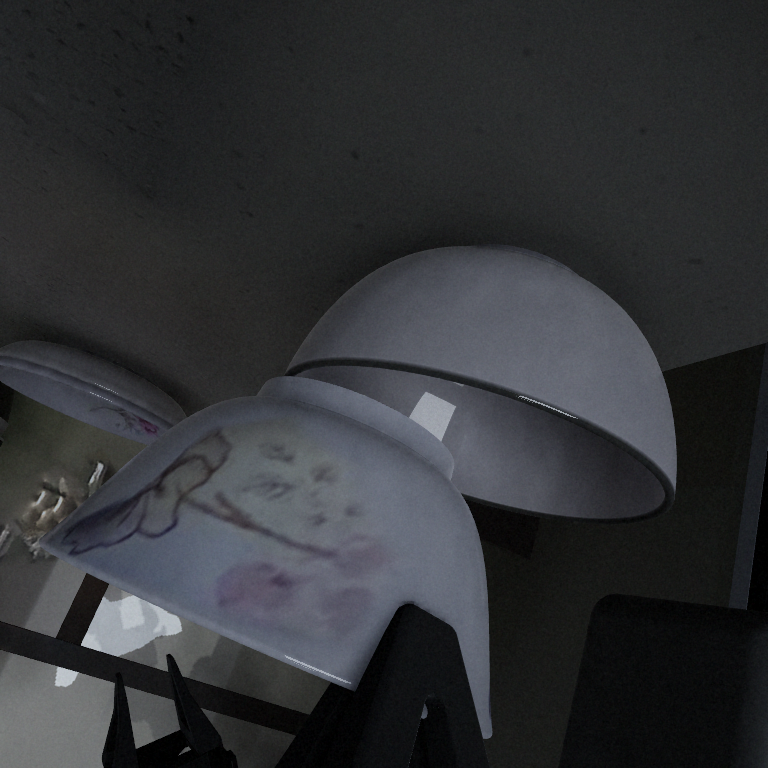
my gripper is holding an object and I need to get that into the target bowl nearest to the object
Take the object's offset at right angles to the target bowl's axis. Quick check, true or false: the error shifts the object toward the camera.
True
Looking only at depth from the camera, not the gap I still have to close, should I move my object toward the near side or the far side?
Toward the far side.
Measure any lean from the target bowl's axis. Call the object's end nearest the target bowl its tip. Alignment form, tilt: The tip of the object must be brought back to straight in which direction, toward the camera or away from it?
The tip must be brought back 2.5° toward the camera.
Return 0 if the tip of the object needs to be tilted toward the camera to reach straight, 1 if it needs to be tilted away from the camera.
0
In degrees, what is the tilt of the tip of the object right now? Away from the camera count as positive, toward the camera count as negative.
+2.5°
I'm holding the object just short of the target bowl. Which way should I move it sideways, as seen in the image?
Right.
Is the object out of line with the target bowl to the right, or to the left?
left
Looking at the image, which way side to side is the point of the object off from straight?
Right
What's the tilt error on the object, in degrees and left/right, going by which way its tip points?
3.2° right
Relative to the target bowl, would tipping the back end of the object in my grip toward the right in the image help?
Yes
